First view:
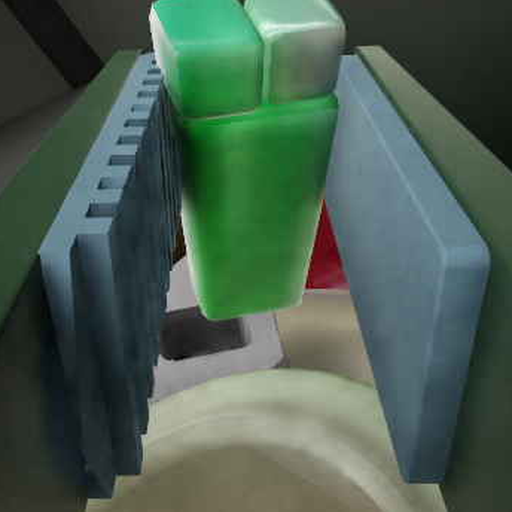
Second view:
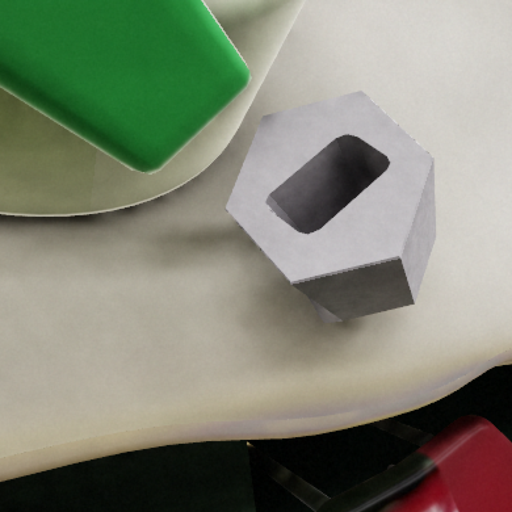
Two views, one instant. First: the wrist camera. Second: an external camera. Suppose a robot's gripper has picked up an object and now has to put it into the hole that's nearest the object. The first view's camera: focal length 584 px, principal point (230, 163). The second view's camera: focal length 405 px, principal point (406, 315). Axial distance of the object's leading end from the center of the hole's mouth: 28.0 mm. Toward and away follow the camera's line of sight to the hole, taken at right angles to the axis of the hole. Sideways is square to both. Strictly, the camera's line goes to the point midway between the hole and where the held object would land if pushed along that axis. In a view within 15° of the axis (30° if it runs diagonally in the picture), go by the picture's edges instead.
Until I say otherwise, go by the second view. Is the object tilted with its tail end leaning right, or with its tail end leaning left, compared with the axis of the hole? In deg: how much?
4 deg left

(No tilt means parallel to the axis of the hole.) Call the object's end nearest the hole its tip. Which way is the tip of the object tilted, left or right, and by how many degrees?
Right, 4 degrees
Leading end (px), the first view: (246, 296)
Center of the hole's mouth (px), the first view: (200, 330)
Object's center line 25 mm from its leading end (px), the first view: (249, 241)
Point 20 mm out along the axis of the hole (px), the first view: (190, 299)
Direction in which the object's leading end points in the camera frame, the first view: [0.00, 0.58, 0.81]
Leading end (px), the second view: (183, 115)
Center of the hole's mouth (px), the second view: (327, 182)
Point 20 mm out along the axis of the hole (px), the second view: (293, 120)
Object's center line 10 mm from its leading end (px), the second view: (126, 62)
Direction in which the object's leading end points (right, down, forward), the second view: [0.15, 0.15, 0.98]
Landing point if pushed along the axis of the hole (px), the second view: (266, 203)
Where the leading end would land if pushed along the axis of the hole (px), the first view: (251, 340)
